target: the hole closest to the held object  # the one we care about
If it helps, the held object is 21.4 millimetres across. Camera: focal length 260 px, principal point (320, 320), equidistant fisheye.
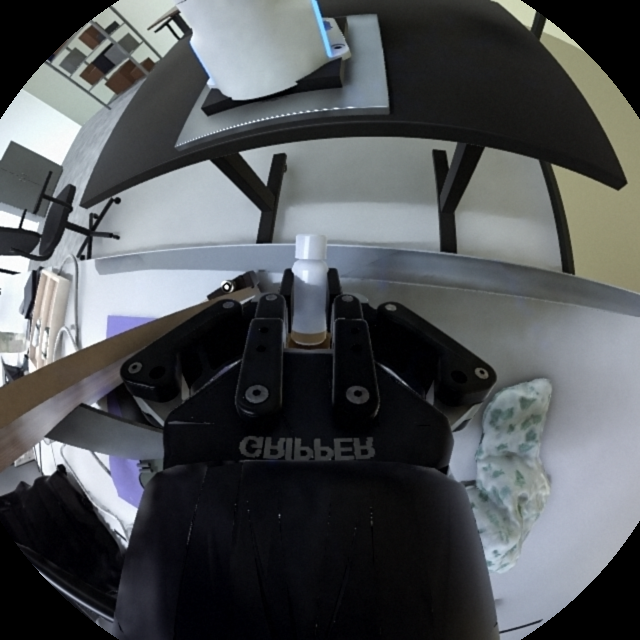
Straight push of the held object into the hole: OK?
No. Swing the held object's tail end 7° left and 12° to the near side, pivoting on its leading end. Then guide it straight in.
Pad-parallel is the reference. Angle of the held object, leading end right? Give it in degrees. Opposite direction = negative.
0
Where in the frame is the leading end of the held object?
(308, 339)
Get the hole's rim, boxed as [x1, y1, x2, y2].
[287, 331, 330, 356]
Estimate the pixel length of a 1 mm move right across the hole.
1.6
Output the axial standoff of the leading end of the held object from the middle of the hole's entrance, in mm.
2
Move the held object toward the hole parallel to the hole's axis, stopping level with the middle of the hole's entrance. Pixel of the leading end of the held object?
(308, 342)
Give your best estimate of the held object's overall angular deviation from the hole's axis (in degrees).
14
